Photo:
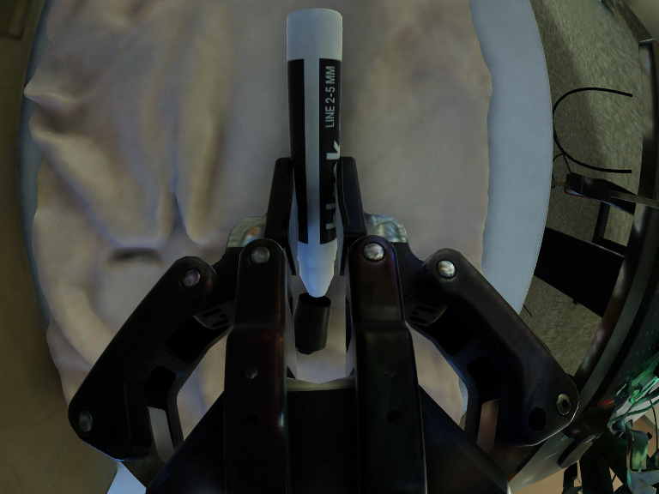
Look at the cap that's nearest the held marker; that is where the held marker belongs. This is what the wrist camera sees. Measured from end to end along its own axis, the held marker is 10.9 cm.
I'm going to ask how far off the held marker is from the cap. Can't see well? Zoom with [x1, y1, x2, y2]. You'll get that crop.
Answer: [260, 190, 410, 340]
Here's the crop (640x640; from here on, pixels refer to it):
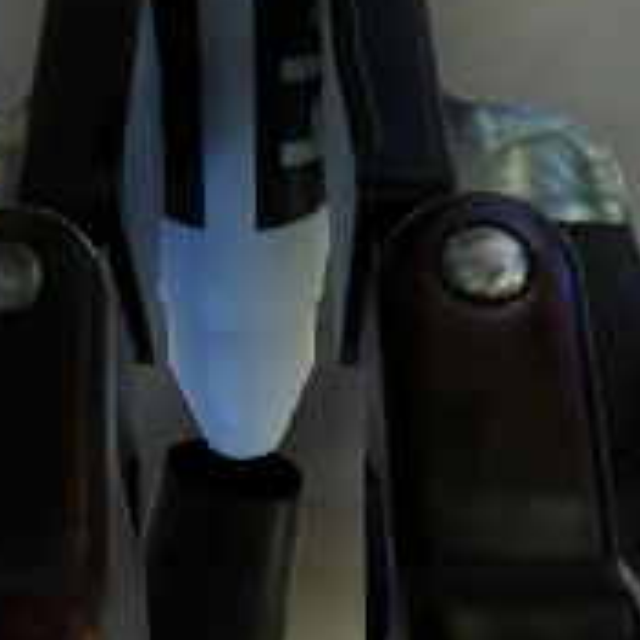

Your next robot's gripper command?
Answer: Tilt the held marker's rear end 10° right and 15° away from the camera, pivoting on its leading end. Move the held marker 2.7 mm away from the camera. Then slide it straight in.

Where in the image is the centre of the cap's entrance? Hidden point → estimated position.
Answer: (234, 469)

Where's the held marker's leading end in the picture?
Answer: (243, 433)

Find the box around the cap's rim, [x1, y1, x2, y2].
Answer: [167, 438, 301, 502]

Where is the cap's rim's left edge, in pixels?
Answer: (167, 455)

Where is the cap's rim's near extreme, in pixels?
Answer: (228, 499)

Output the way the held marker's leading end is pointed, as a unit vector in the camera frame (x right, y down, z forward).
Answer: [-0.01, 0.87, 0.50]

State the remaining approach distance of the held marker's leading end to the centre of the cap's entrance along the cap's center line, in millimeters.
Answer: 5.5 mm

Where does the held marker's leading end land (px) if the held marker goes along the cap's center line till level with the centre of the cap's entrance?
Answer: (234, 480)

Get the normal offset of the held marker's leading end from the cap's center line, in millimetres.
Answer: 2.7 mm
